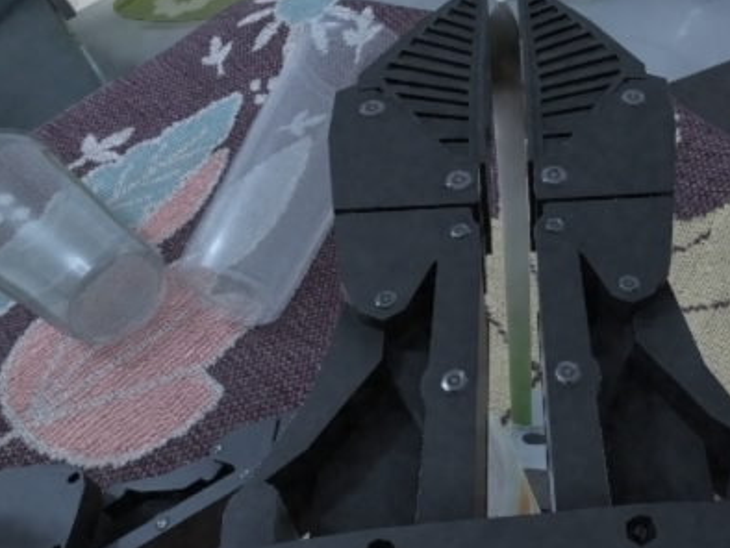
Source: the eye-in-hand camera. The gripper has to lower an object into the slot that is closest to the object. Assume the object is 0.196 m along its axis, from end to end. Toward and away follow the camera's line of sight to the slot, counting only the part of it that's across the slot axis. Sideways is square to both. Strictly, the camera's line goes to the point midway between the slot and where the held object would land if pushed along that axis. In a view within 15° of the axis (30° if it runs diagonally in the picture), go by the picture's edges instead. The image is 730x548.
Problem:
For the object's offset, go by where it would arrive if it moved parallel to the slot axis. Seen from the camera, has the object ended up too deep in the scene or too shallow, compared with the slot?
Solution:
Too deep

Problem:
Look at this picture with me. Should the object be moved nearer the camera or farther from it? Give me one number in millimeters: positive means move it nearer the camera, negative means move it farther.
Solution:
+7.2 mm

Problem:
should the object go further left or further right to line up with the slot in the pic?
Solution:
further right

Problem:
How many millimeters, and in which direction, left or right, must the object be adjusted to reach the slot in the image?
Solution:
2.3 mm, right

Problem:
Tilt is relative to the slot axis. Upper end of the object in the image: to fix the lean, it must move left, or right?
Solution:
left

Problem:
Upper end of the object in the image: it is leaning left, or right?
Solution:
right

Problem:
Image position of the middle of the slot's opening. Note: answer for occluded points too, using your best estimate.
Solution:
[534, 439]

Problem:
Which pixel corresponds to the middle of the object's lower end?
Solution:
[521, 423]

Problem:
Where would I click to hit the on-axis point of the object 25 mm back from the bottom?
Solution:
[520, 390]

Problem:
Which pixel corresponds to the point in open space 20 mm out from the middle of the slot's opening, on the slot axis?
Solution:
[524, 414]

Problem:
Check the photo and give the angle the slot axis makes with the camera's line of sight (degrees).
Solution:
28.6

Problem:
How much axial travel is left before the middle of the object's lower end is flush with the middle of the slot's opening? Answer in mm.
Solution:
2.7 mm

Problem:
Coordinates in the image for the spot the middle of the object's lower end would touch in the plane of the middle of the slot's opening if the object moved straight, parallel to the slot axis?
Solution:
[523, 427]
